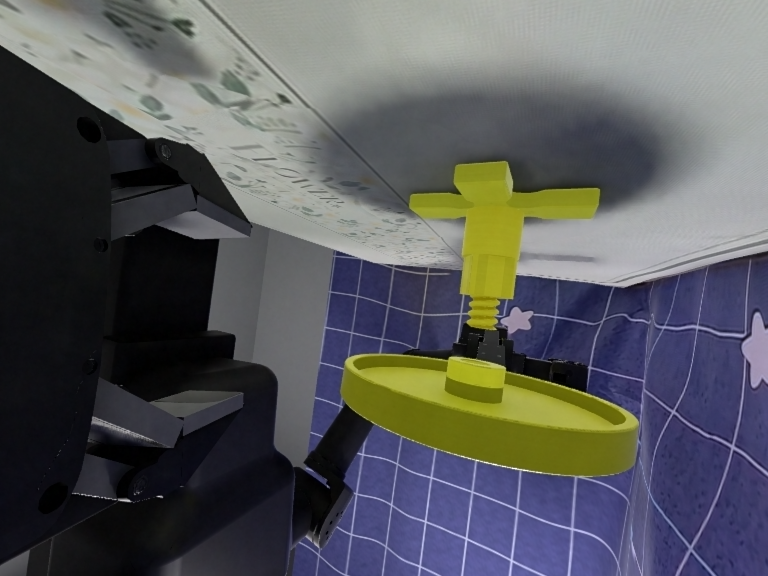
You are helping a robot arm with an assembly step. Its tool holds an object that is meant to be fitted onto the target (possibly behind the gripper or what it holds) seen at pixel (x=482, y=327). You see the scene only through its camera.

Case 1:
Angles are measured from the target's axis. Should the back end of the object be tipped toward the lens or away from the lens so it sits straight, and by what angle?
Away from the lens, 3.5°
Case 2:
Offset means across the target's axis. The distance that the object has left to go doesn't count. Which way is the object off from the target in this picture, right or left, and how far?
Left, 1 mm
